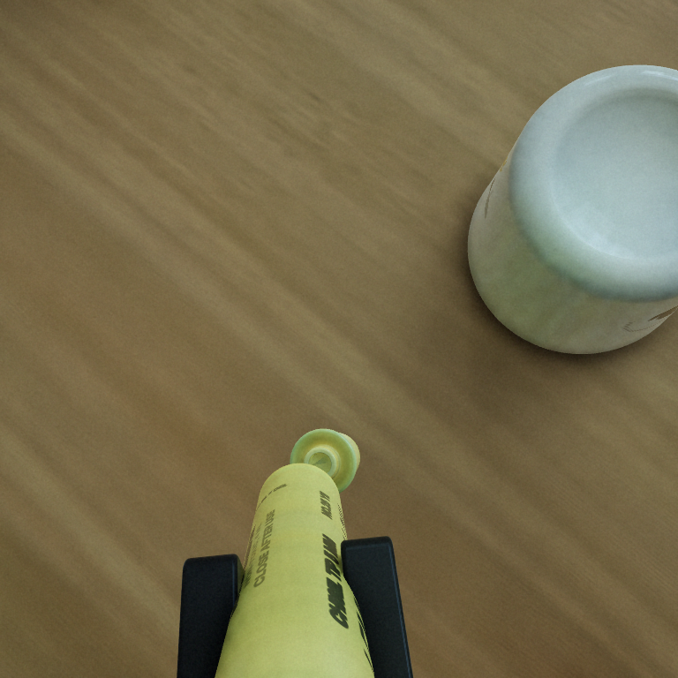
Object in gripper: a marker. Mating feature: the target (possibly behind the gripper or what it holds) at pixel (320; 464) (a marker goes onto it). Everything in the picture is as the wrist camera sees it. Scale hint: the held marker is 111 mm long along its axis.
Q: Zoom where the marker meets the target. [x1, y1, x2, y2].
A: [220, 440, 360, 580]
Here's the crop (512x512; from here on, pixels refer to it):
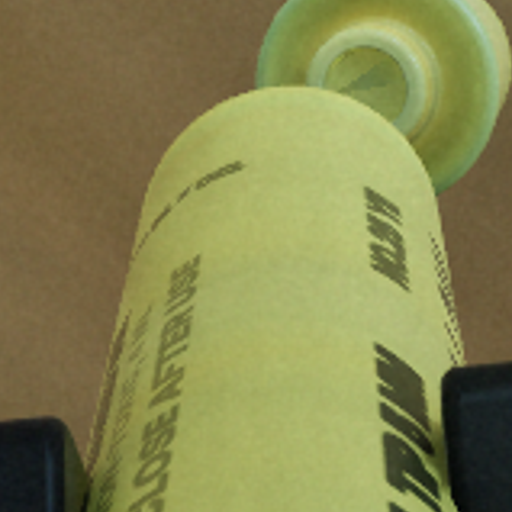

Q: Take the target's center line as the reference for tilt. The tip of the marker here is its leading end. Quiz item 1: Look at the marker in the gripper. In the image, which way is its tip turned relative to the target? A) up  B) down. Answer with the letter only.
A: A

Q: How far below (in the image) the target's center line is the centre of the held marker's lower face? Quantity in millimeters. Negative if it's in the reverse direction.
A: 6.4

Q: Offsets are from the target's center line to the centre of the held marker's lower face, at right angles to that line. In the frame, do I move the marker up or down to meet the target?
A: up

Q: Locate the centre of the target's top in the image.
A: x=367, y=89

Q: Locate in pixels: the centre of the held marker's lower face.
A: x=290, y=228

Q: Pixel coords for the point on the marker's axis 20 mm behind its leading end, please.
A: x=288, y=323

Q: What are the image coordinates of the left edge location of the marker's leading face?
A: x=142, y=233

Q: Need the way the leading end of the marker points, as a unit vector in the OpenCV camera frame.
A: [-0.05, 0.00, 1.00]

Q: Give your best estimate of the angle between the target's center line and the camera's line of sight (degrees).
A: 11 degrees

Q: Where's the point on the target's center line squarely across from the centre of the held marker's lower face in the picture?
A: x=290, y=123

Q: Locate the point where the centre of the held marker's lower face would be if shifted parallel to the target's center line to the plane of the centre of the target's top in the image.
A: x=367, y=177
